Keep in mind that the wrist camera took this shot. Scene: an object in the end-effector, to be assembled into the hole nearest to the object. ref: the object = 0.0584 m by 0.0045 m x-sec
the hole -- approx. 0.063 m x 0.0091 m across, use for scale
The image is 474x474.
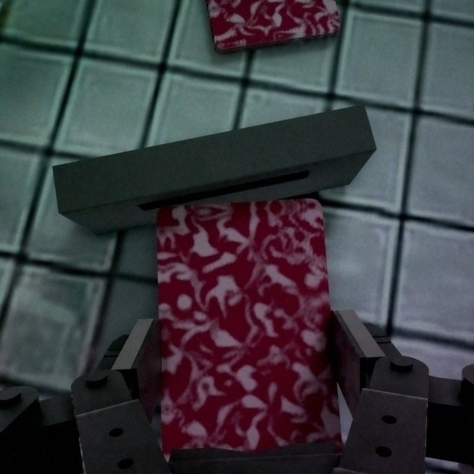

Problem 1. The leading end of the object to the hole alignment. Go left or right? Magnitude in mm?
Left, 4 mm
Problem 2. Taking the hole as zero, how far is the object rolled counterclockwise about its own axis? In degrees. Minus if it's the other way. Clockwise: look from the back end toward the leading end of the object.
0
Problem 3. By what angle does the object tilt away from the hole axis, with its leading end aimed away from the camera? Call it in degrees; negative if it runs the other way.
0
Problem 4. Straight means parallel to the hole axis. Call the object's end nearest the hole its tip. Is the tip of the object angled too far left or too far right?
Too far right
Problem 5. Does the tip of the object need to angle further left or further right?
Further left
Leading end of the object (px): (239, 203)
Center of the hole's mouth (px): (224, 191)
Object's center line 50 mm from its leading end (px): (246, 347)
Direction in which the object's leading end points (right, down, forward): [-0.05, -0.98, 0.18]
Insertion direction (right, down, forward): [-0.20, -0.96, 0.19]
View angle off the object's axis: 76 degrees
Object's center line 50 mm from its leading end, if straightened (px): (269, 344)
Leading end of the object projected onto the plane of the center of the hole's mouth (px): (235, 187)
